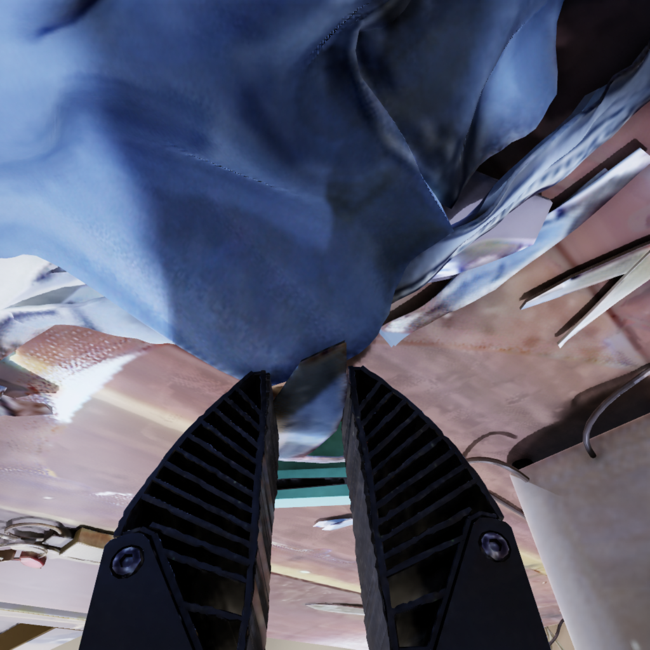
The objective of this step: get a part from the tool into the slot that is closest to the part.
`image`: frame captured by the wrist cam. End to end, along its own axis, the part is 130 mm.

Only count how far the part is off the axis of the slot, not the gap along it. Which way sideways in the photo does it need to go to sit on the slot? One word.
left
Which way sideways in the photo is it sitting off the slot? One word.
right
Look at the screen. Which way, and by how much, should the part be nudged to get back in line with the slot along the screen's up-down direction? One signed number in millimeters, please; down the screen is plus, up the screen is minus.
+9.0 mm
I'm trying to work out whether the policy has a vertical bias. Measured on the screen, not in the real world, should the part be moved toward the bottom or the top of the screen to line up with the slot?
Bottom
